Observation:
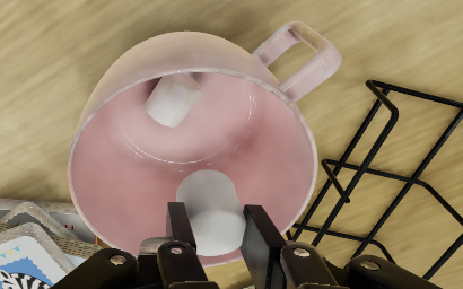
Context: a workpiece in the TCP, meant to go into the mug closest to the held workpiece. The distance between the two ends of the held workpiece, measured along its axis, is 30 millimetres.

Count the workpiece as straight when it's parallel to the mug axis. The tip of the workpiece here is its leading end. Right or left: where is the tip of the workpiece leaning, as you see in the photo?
left
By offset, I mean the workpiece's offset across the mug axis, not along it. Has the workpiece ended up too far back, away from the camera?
No
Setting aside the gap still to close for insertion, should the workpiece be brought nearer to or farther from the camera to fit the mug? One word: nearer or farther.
farther
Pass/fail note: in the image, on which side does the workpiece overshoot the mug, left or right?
Right
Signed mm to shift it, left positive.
6.1 mm
